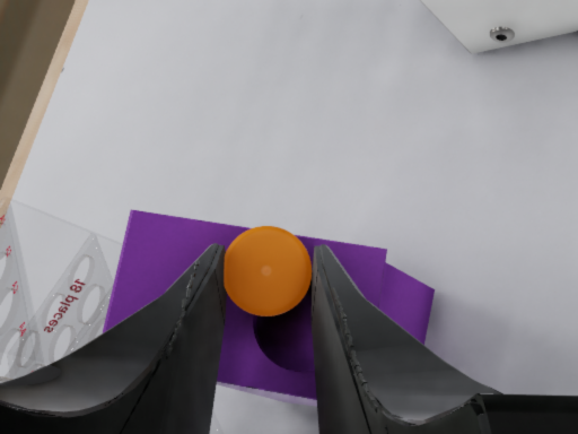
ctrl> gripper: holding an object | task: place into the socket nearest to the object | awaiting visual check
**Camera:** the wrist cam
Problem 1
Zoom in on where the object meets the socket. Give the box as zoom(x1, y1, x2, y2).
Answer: zoom(100, 110, 410, 420)
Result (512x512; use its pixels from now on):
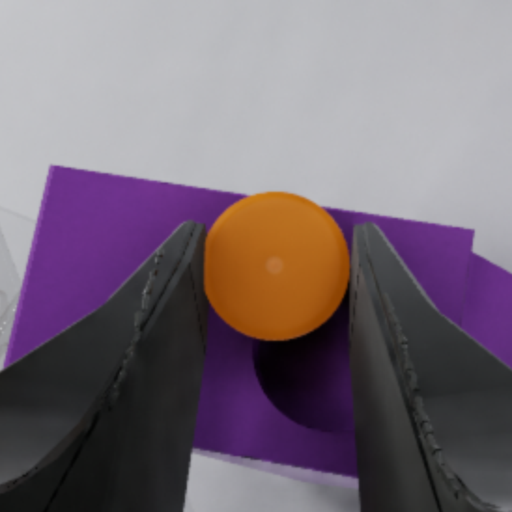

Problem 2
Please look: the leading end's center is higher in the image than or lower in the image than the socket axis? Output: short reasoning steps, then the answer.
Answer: Leading end at (278, 267), socket at (332, 349)
Gap along the axis ≈ 2.2 mm
Pushed straight in, it lands at (279, 269)
Its miss has a component of 79.6 px toward the top of the picture
Scale that way ≈ 6.73 px/mm
Offset = 79.6 / 6.73 = 11.8 mm
Answer: higher

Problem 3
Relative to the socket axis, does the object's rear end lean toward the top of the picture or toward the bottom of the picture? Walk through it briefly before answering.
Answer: Leading end at (278, 267)
10 mm back along its center line: (274, 265)
If it were straight, that would be at (270, 257)
The difference has a component of 7.2 px toward the bottom of the picture
At about 7.13 px/mm, that's 7.2 / 7.13 = 1.0 mm
Its rear end leans asin(1.0 / 10) = 6° that way, so its leading end points toward the top of the picture
Answer: down
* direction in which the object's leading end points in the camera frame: [0.02, 0.12, 0.99]
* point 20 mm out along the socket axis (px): (322, 339)
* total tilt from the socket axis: 7 degrees
